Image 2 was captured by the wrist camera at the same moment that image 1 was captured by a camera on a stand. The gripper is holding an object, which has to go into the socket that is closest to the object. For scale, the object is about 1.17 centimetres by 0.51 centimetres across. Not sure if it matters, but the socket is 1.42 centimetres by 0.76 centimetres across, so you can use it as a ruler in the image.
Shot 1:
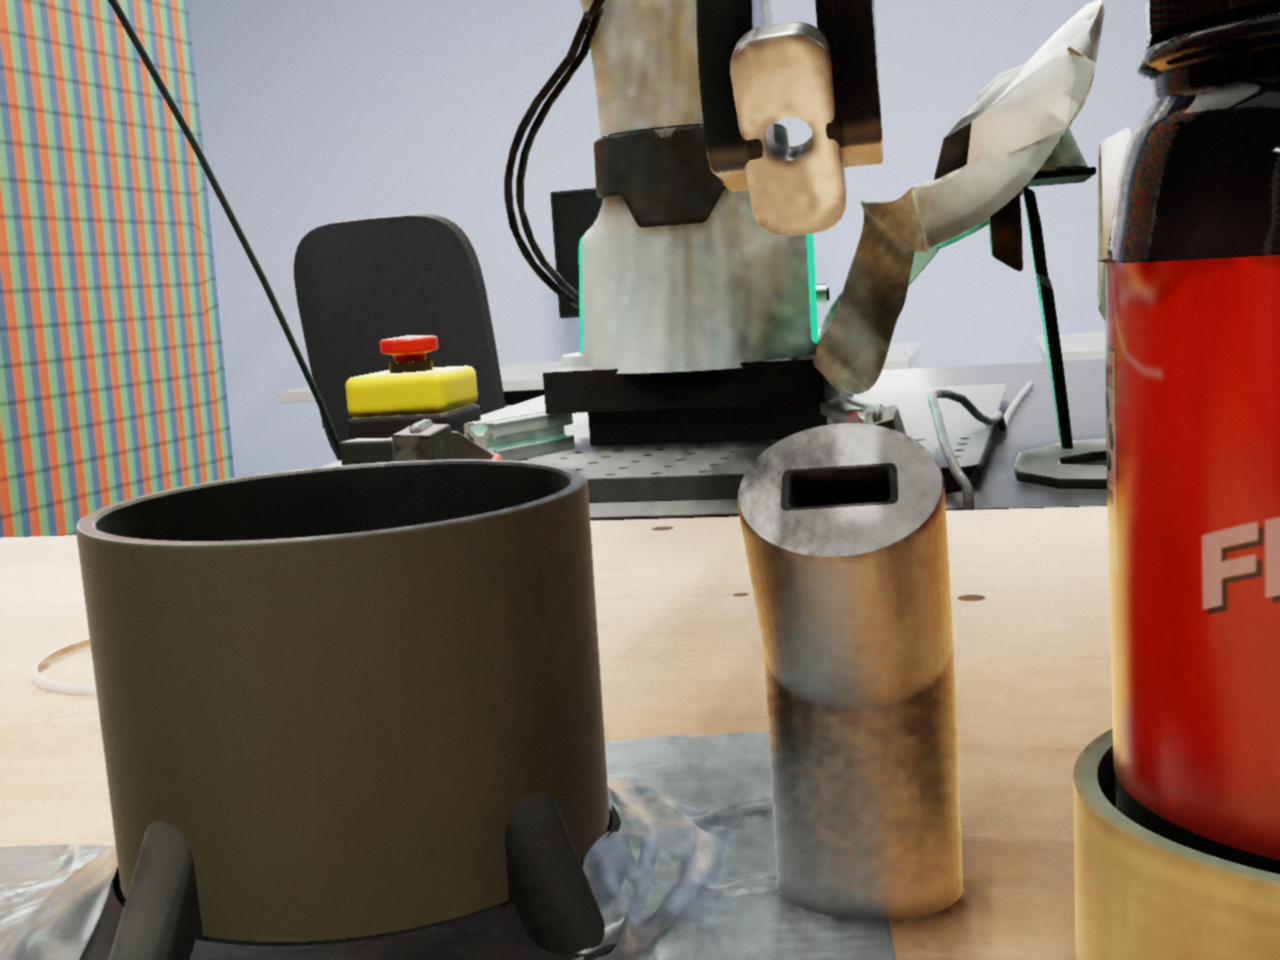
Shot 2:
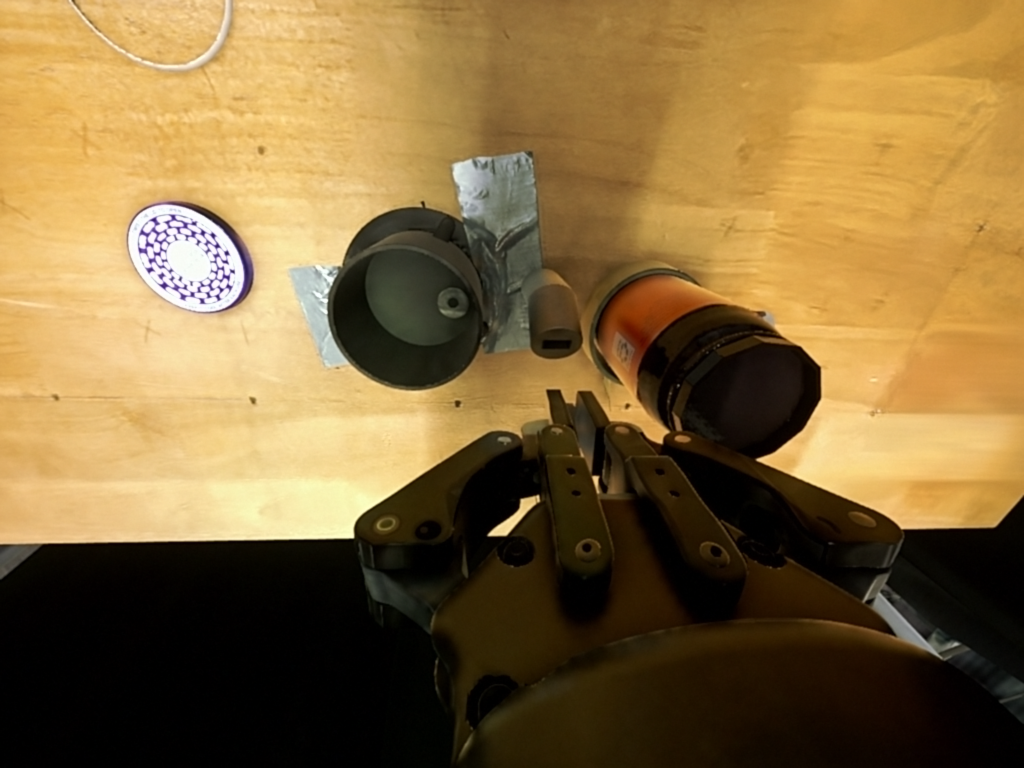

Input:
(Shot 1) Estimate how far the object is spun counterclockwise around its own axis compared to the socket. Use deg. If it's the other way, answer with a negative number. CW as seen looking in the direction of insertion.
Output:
-1.1

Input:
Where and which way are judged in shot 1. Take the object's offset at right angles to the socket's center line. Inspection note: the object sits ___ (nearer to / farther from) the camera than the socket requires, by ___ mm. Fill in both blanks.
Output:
Farther from, 4.4 mm

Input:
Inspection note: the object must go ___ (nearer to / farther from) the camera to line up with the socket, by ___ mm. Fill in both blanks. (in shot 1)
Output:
Nearer to, 4.4 mm

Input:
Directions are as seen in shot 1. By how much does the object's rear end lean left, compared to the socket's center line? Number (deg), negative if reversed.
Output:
1.0

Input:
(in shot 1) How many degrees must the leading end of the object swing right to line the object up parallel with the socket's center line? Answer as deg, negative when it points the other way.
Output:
-1.0

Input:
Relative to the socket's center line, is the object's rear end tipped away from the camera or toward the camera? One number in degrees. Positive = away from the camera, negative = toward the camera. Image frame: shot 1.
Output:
6.3

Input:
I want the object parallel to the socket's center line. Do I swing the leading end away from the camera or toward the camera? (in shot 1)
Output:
away
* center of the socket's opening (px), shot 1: (839, 486)
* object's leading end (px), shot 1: (803, 227)
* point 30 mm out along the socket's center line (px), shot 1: (818, 311)
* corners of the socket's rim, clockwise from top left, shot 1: (789, 472), (889, 465), (890, 501), (788, 507)
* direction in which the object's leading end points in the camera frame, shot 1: [0.19, 0.82, 0.54]
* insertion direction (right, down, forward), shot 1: [0.18, 0.75, 0.63]
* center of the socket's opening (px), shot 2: (556, 344)
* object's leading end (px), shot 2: (563, 405)
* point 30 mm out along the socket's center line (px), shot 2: (561, 391)
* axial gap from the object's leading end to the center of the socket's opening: 3.99 cm
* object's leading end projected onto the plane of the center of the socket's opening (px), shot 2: (556, 339)
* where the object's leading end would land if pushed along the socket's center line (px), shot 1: (832, 466)

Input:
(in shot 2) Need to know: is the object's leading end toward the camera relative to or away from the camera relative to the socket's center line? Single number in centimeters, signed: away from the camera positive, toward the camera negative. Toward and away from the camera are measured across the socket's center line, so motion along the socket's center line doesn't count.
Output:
-0.45

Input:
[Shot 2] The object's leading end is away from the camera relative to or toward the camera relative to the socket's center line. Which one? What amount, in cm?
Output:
toward, 0.45 cm

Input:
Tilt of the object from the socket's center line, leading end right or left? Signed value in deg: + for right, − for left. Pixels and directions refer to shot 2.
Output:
0.2
